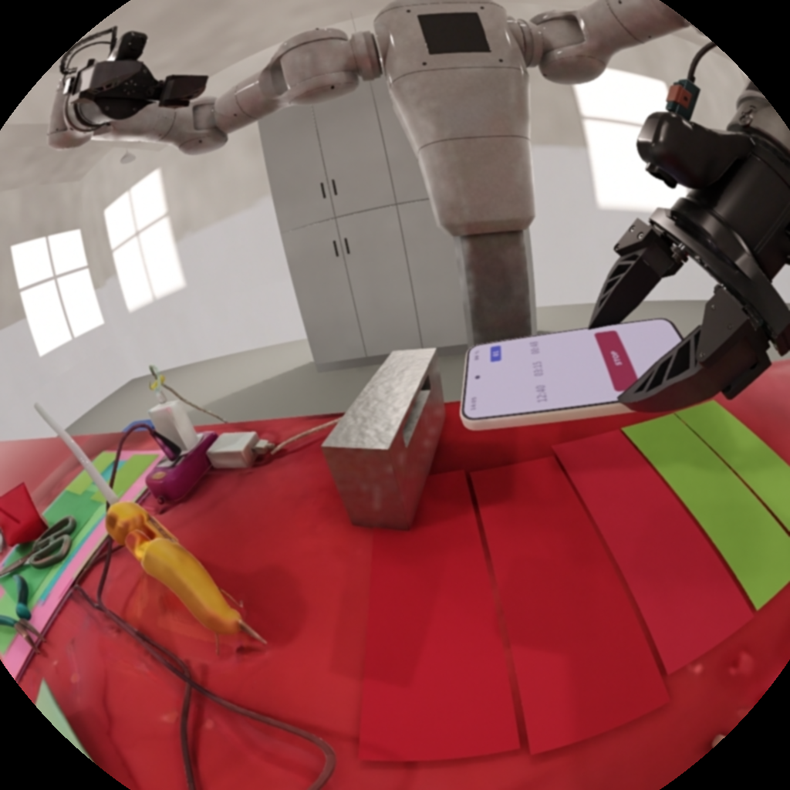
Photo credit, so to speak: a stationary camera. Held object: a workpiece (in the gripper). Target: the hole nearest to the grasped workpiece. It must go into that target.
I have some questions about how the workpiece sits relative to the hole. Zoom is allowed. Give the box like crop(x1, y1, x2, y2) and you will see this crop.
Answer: crop(370, 60, 790, 480)
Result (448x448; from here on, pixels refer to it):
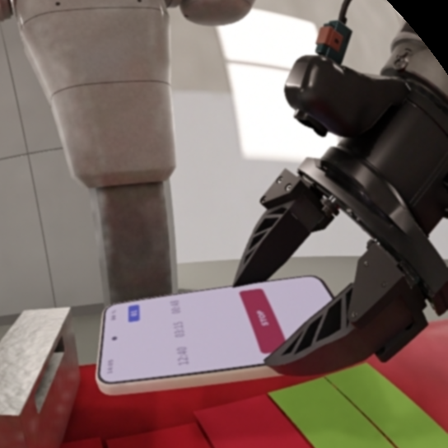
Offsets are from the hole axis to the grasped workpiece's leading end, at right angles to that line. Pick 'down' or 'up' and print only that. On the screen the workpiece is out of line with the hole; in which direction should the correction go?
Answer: down
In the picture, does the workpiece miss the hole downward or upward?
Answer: It misses upward in the picture.
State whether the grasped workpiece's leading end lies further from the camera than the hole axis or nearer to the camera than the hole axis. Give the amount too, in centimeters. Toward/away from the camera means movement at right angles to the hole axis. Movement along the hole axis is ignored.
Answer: Can't tell exactly from this view: probably between 1.0 cm nearer and 0.1 cm further. A closer look or another angle would help.
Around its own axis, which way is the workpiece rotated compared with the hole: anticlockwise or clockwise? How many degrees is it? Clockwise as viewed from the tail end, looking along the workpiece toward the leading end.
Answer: 16° anticlockwise
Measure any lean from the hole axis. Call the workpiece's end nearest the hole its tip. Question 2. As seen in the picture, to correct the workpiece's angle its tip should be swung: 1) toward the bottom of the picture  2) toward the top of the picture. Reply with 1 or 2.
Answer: 2
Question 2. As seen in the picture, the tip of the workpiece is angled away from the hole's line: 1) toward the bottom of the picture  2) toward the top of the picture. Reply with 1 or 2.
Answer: 1
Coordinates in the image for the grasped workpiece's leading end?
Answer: (100, 346)
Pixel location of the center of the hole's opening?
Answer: (51, 369)
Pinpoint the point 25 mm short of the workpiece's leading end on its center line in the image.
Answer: (137, 341)
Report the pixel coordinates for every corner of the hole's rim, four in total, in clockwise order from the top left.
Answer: (62, 334), (64, 351), (38, 415), (33, 395)
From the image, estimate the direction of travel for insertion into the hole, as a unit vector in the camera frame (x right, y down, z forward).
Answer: [-0.94, 0.02, 0.34]
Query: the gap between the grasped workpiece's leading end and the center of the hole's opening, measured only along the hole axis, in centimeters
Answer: 3.6
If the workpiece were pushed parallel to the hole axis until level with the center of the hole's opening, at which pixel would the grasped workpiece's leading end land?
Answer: (48, 348)
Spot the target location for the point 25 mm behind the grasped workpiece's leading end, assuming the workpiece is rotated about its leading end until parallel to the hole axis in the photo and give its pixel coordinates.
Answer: (138, 345)
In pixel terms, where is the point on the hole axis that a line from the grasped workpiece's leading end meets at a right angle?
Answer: (102, 369)
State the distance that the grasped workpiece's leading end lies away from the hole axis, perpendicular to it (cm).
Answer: 1.6
